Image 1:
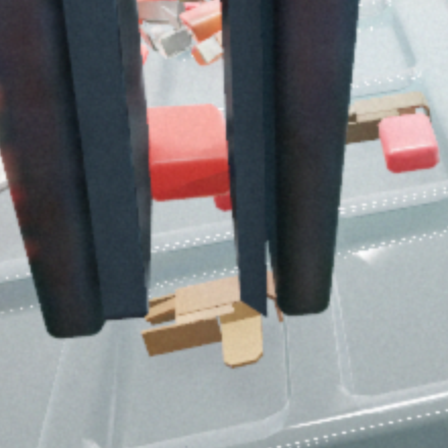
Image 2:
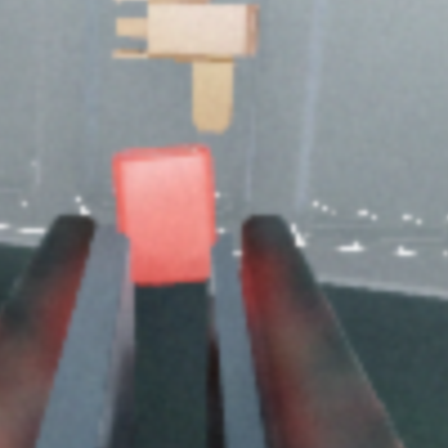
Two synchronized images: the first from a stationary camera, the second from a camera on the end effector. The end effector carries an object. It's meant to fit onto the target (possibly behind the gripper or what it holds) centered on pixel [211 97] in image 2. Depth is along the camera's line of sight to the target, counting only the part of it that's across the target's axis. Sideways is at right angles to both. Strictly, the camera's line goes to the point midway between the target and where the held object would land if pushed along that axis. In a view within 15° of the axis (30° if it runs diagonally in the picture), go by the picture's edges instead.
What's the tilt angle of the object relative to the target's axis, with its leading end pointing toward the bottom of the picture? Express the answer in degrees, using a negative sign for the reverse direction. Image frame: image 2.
-1.6
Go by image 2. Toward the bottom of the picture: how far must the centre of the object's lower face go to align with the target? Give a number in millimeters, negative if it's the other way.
-5.8
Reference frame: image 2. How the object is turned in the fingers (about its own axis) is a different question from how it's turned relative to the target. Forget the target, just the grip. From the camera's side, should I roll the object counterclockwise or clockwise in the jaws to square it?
clockwise
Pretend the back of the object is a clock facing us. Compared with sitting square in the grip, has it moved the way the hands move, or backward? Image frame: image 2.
It has moved backward, 4.1°.
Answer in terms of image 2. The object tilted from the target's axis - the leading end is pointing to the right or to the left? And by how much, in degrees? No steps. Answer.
Left, 10.1°
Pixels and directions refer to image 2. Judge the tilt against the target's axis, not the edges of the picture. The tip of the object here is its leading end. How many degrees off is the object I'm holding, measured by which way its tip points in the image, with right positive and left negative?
-10.1°
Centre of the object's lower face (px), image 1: (187, 173)
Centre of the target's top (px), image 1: (241, 340)
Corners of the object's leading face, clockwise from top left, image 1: (139, 149), (223, 142), (238, 198), (145, 207)
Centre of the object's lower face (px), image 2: (167, 207)
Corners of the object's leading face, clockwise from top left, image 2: (115, 148), (209, 141), (217, 264), (127, 269)
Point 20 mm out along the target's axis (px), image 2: (178, 130)
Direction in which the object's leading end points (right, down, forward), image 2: [0.05, -0.32, 0.94]
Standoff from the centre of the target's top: 25.1 mm
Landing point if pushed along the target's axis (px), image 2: (210, 148)
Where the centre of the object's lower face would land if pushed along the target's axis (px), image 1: (244, 373)
